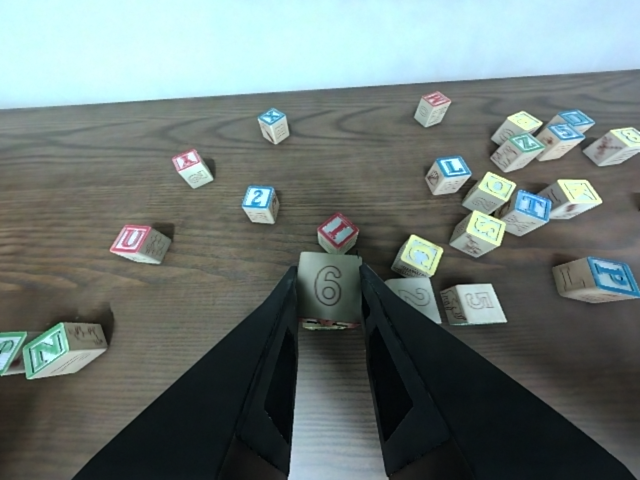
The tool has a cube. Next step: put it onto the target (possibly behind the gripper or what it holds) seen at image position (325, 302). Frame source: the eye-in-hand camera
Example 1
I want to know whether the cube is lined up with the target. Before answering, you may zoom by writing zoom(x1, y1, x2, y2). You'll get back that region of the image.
zoom(280, 270, 380, 370)
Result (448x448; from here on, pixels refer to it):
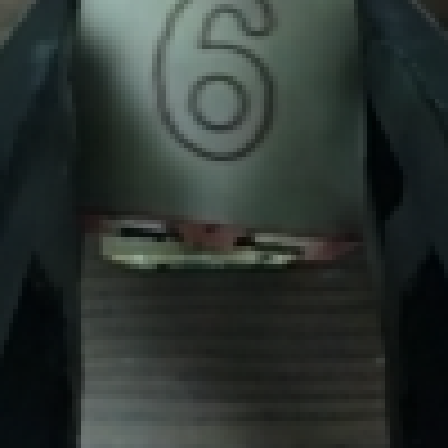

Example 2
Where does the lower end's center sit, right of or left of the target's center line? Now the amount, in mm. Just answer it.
2.3 mm right

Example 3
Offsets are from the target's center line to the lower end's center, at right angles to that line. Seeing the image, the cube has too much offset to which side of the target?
The right

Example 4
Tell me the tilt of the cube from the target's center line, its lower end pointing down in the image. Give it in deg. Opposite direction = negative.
1

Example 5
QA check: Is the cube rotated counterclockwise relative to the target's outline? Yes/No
No

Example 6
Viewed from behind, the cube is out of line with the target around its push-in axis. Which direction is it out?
Clockwise

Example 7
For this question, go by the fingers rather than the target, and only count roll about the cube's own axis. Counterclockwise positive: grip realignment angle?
+8°

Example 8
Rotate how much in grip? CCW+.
+8°

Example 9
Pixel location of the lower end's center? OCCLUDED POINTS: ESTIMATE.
(216, 122)

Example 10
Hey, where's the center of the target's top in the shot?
(201, 144)

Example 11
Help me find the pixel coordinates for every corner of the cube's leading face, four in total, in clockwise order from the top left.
(120, 1), (333, 20), (327, 261), (88, 234)

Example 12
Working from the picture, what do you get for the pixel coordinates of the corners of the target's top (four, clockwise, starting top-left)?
(108, 45), (292, 43), (305, 254), (102, 256)

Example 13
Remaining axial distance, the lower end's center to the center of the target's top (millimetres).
Hard to tell from nearly end-on: about 15 to 30 mm. A look from the side would settle it.

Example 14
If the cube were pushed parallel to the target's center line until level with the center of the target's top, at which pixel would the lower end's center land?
(216, 146)

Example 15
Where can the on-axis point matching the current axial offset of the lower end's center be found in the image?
(199, 119)

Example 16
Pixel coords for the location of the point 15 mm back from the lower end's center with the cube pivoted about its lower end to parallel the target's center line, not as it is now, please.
(216, 98)
